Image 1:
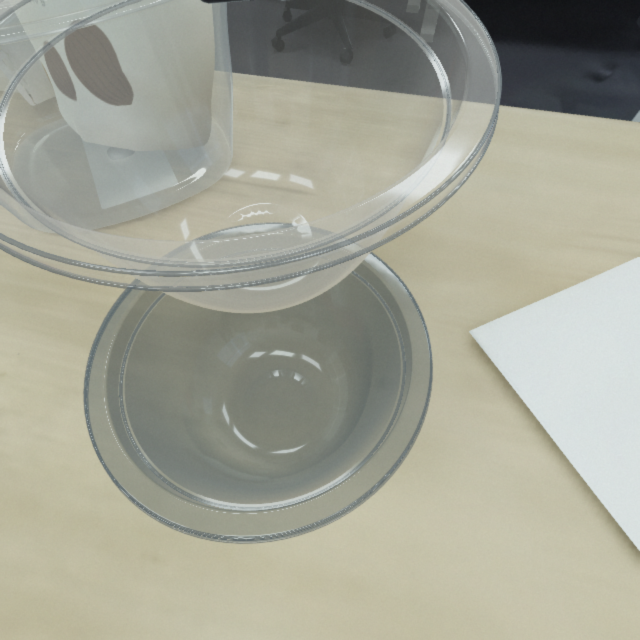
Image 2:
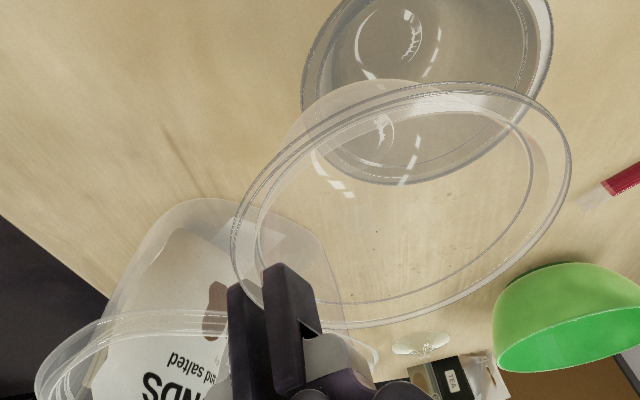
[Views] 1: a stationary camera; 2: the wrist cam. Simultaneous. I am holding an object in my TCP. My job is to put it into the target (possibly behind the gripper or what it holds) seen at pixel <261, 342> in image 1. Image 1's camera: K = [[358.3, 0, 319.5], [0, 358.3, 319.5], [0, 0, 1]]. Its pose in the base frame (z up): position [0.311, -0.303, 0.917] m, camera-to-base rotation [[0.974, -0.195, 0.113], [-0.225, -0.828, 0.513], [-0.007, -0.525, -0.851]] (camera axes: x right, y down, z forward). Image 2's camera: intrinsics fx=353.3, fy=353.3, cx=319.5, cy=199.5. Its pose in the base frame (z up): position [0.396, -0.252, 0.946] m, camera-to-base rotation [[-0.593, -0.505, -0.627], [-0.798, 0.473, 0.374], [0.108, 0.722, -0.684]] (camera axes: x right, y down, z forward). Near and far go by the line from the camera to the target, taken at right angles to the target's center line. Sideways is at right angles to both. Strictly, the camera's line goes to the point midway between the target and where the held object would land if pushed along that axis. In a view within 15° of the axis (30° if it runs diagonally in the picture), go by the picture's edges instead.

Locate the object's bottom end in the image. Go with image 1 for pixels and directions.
[263, 241]

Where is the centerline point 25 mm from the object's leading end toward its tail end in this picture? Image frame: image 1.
[249, 176]

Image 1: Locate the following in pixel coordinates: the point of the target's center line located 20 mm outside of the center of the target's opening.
[249, 302]

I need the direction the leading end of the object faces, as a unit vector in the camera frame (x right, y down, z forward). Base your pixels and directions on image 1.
[0.00, 0.44, 0.90]

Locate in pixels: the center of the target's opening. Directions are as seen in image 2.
[424, 97]

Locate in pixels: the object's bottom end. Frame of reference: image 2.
[355, 141]

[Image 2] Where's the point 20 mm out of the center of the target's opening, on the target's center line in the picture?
[442, 126]

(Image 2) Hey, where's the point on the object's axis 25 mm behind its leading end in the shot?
[374, 182]

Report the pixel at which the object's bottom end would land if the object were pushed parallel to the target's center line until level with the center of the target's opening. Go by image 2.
[351, 129]

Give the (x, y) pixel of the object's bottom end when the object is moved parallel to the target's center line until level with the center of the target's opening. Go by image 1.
[267, 259]

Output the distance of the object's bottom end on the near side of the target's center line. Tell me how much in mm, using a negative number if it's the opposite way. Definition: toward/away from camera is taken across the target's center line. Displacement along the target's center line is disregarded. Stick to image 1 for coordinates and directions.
-30

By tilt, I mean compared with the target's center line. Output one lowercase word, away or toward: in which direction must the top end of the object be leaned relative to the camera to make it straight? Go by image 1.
away

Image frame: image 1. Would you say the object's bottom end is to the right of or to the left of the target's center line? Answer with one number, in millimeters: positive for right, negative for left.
8

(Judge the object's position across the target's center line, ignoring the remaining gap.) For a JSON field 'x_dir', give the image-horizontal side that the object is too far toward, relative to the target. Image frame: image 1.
right
